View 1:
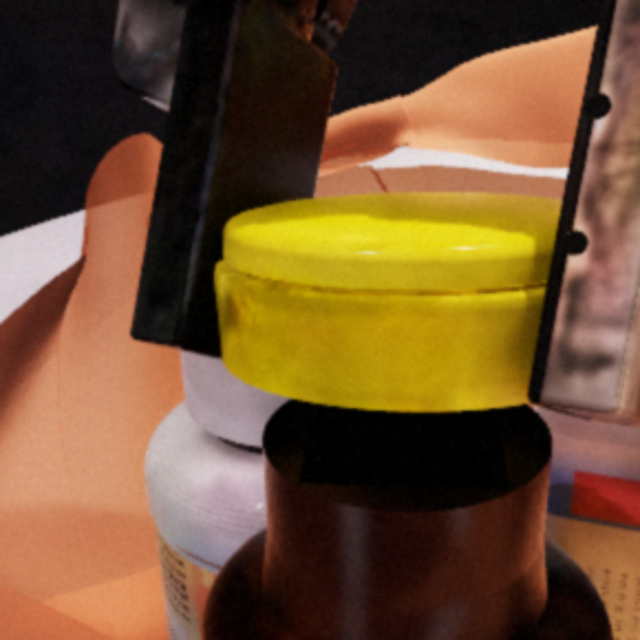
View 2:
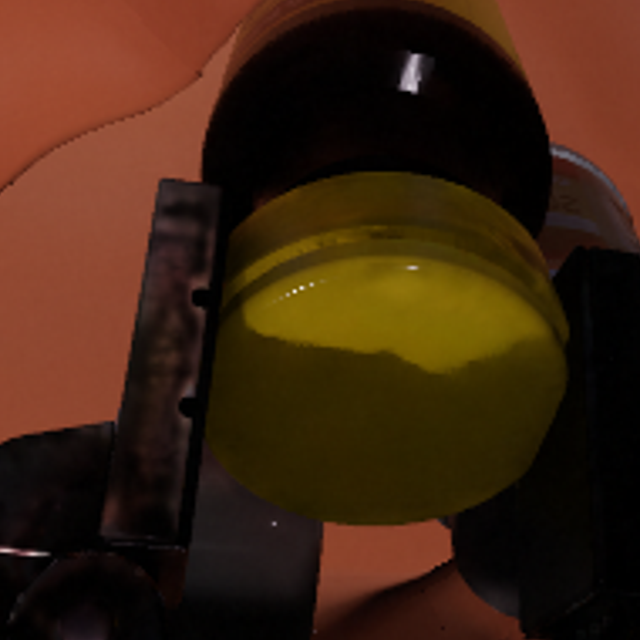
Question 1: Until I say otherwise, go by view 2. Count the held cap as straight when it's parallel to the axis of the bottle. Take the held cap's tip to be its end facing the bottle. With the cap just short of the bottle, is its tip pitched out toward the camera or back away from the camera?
Out toward the camera
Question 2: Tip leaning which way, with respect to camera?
Toward the camera.
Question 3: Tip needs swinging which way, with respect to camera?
Away from the camera.
